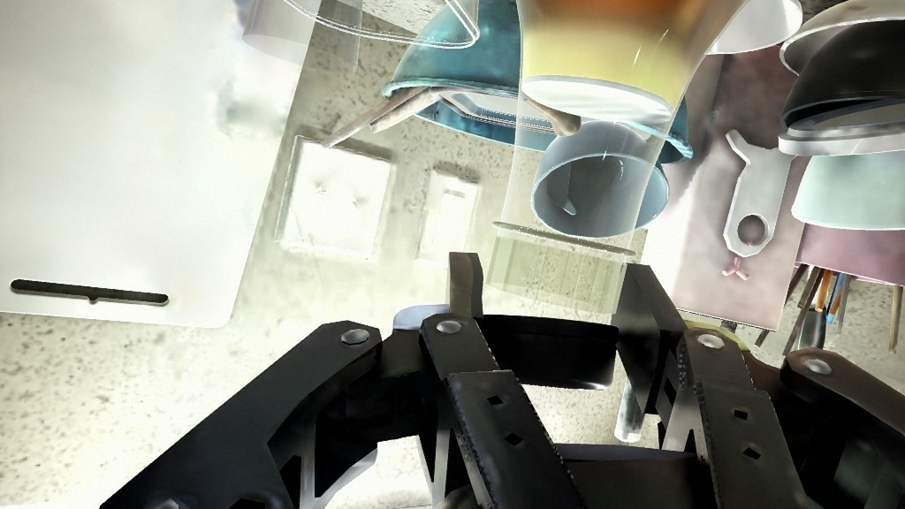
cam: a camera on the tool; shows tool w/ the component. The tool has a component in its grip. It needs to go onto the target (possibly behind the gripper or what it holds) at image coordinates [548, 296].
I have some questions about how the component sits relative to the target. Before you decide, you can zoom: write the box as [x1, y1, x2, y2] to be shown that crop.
[450, 220, 710, 480]
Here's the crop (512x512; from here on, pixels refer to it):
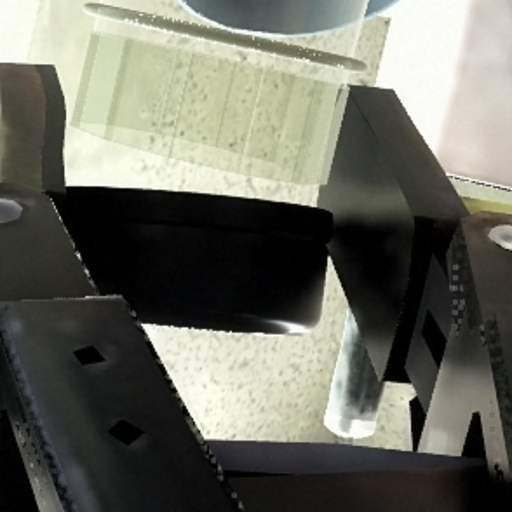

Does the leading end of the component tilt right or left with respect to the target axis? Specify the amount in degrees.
left, 9°

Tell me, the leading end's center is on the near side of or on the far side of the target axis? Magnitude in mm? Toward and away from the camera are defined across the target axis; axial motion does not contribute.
Unclear from this view: somewhere between 7 mm to the near side and 5 mm to the far side. A closer look or another angle would help.

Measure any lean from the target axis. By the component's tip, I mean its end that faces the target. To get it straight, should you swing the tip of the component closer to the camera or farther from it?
closer

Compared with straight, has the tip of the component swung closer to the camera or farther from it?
farther

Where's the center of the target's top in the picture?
(193, 151)

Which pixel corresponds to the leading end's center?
(182, 201)

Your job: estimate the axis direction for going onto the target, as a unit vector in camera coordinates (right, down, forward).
[0.22, -0.97, -0.05]

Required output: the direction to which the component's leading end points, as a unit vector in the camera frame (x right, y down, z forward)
[0.09, -0.98, 0.16]

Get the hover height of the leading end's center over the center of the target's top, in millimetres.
7 mm

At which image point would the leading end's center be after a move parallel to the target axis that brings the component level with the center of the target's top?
(193, 151)
